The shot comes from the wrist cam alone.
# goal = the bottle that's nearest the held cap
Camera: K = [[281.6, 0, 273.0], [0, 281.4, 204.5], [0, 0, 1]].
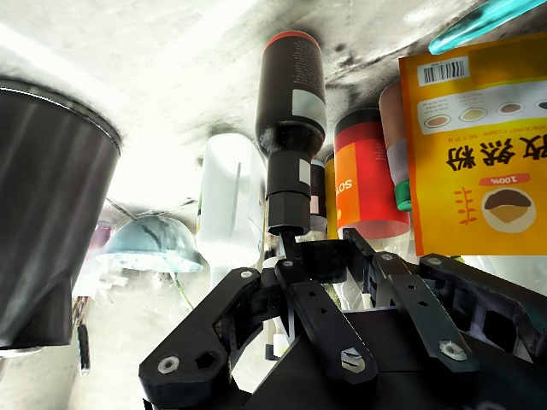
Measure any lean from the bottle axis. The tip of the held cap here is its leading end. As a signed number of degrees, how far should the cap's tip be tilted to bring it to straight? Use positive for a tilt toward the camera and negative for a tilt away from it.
-12°

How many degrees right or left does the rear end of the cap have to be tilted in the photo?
5° left.

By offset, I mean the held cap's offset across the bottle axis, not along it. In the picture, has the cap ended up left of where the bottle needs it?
No

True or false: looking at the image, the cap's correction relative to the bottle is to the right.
False
